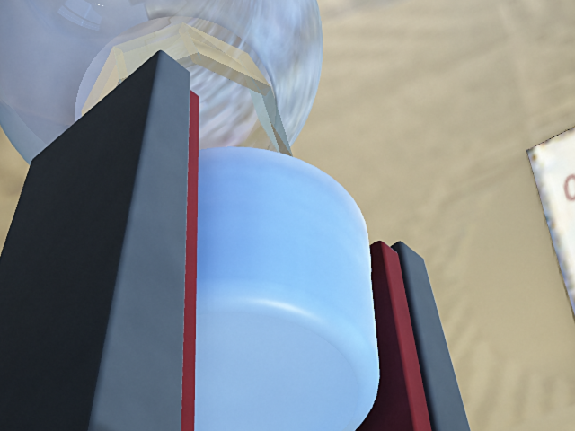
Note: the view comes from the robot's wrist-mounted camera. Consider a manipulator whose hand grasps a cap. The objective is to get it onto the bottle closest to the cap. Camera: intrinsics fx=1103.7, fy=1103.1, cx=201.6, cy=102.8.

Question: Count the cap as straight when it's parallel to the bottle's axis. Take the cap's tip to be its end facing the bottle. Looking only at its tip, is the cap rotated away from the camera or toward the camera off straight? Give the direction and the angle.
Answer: Toward the camera, 19°
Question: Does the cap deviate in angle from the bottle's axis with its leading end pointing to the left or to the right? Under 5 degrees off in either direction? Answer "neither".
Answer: Right
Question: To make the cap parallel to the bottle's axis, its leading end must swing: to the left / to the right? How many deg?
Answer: Left, 15 degrees
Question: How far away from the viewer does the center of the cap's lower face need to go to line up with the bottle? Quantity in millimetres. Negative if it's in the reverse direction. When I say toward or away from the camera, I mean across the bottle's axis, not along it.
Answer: -9.0
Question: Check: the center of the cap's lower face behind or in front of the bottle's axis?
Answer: Behind
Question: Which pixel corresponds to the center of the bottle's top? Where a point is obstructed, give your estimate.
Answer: [190, 155]
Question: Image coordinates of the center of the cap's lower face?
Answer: [234, 241]
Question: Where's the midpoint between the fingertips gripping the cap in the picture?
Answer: [234, 228]
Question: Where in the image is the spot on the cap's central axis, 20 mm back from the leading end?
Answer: [232, 376]
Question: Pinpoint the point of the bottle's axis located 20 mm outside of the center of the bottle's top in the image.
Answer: [210, 214]
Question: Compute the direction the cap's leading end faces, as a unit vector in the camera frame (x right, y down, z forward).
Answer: [0.04, -0.62, 0.78]
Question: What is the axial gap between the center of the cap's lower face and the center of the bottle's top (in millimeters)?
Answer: 9.3 mm
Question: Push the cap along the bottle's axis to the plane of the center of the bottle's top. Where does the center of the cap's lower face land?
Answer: [223, 213]
